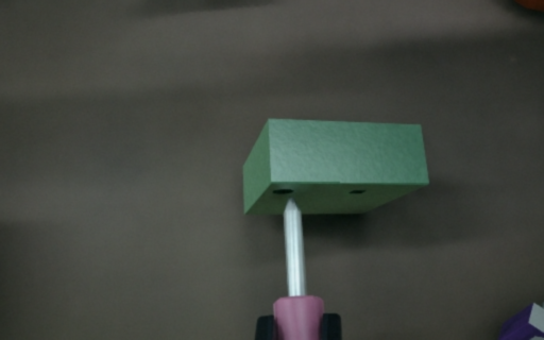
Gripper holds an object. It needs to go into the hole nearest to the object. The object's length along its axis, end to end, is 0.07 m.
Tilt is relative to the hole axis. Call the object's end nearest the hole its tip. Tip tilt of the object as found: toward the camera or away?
As found, the tip is tilted 10° away from the camera.
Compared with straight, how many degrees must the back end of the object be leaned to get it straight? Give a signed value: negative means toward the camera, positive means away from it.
+10°
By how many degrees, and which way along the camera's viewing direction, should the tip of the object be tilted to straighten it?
10° toward the camera
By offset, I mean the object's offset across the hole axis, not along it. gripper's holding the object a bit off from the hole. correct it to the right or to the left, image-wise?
to the left
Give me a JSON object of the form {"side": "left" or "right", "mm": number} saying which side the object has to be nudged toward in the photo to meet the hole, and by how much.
{"side": "left", "mm": 3}
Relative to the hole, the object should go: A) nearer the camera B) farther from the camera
A
